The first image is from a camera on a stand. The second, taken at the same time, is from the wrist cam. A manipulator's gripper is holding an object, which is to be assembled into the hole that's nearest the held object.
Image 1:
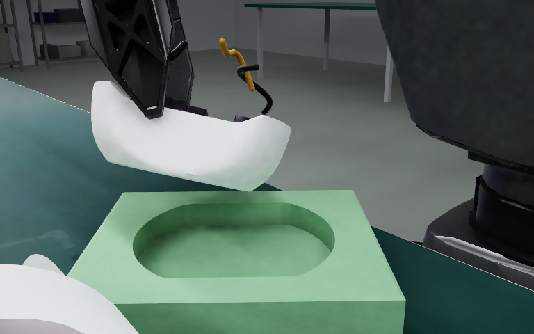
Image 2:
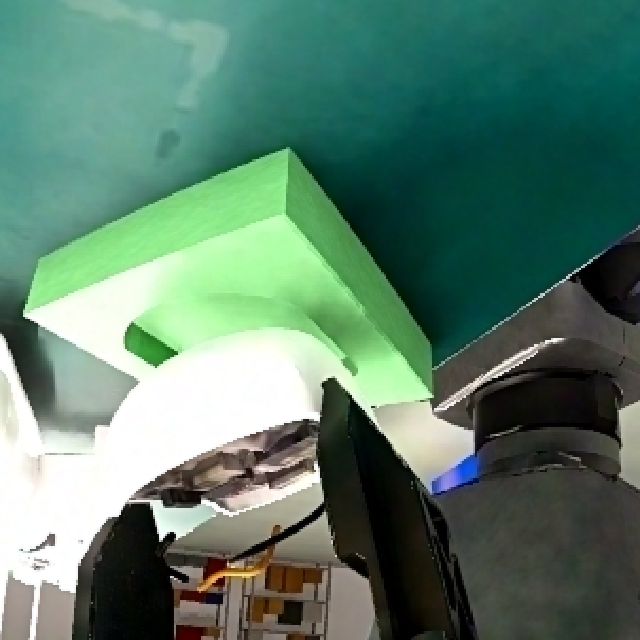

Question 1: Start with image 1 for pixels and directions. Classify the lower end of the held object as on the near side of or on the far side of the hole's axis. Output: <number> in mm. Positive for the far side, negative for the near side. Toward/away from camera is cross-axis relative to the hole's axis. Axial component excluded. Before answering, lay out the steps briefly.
Image 1: leading end at (180, 176), hole at (234, 234)
Image 2: leading end at (223, 386), hole at (241, 358)
Let g be the gap along the axis, d the offset away from image 1's camera, and s the offset to the right in image 1
s ≈ -21.1 mm
In image 1 it looks 24.6 mm out along the axis: 0.9 g + 0.43 d + 0.02 s = 24.6
In image 2 it looks -4.4 mm across the axis (right is positive): 0.74 d + 0.68 s = -4.4
Solving: g = 21.4 mm, d = 13.4 mm
Answer: 13.4
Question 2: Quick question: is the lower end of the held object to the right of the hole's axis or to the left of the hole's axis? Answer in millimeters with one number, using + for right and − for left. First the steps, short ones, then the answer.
Leading end at (180, 176), hole at (234, 234)
Gap along the axis ≈ 21.4 mm
Pushed straight in, it lands at (183, 224)
Its miss has a component of 51.0 px left
Scale that way ≈ 2.41 px/mm
Offset = 51.0 / 2.41 = 21.2 mm
Answer: -21.2
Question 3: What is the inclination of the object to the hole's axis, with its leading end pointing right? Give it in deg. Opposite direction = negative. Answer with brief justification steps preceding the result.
Leading end at (180, 176)
50 mm back along its center line: (206, 59)
If it were straight, that would be at (172, 54)
The difference has a component of 32.1 px right
At about 2.52 px/mm, that's 32.1 / 2.52 = 12.7 mm
Its back end leans asin(12.7 / 50) = 15° that way, so its leading end points left
Answer: -15
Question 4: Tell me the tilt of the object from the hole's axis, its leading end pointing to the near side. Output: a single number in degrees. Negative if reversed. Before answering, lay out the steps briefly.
If it were straight, the object would be seen about 71° from end-on
It's seen about 89° from end-on
Its back end leans 89 - 71 = 18° to the far side, so its leading end points to the near side
Answer: 18
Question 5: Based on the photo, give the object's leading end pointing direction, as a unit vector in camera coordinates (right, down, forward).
[-0.21, 0.98, -0.04]
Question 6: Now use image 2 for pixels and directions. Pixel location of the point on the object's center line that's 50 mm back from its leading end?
(283, 550)
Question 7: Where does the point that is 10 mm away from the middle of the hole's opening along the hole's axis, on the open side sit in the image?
(239, 385)
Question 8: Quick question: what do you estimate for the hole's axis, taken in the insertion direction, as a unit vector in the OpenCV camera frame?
[0.08, -0.95, 0.31]
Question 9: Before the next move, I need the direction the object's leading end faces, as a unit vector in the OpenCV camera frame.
[-0.33, -0.90, 0.30]
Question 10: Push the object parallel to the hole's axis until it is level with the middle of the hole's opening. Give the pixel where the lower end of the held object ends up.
(230, 321)
